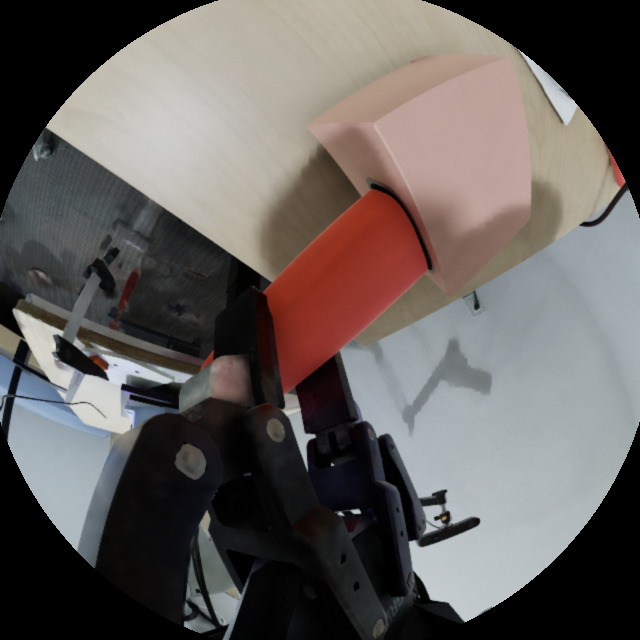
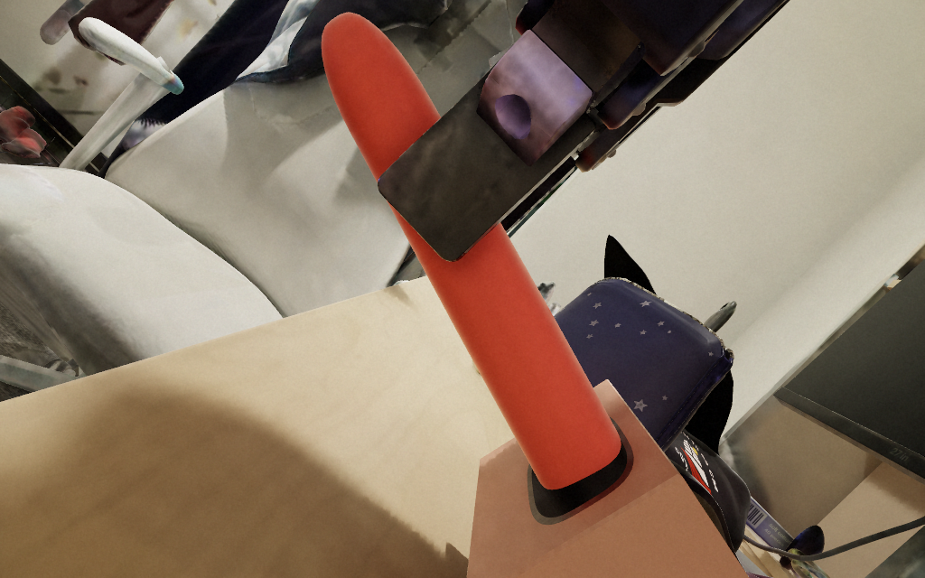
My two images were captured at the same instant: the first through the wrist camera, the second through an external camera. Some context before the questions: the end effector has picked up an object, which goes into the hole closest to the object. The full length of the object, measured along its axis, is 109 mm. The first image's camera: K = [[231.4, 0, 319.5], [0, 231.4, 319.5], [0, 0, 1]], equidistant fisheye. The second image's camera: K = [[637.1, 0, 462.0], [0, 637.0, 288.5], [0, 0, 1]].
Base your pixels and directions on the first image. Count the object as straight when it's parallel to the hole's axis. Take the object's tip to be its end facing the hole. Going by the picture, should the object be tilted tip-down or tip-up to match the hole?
tip-down
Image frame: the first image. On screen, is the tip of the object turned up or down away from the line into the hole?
up
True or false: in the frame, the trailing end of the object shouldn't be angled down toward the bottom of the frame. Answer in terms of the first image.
True
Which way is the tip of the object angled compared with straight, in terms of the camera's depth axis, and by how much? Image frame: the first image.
Away from the camera, 5°
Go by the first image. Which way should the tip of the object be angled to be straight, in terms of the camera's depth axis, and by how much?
Toward the camera, 5°
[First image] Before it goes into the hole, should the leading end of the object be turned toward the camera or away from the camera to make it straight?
toward
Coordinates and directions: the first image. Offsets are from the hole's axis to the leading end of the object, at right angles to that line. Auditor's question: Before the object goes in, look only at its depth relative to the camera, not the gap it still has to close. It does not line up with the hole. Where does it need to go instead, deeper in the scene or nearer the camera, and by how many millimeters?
Deeper in the scene, 2.2 mm
